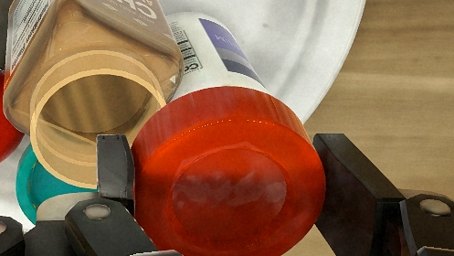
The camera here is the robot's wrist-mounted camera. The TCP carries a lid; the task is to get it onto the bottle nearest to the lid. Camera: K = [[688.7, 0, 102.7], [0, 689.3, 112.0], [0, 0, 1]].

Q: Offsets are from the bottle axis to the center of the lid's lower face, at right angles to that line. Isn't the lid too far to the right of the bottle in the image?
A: Yes
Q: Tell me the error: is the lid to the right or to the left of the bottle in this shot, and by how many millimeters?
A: To the right, 25.6 millimeters
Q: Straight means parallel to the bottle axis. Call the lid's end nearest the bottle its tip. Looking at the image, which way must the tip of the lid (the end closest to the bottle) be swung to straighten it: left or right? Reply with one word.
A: left
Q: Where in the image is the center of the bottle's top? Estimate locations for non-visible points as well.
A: [101, 131]
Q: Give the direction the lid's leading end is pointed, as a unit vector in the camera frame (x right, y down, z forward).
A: [-0.04, -0.49, 0.87]
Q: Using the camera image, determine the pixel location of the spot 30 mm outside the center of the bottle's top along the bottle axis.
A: [113, 201]
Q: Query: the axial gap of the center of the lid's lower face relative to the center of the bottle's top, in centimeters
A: 1.96
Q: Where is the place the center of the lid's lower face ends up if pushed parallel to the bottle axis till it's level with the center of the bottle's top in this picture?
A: [200, 124]
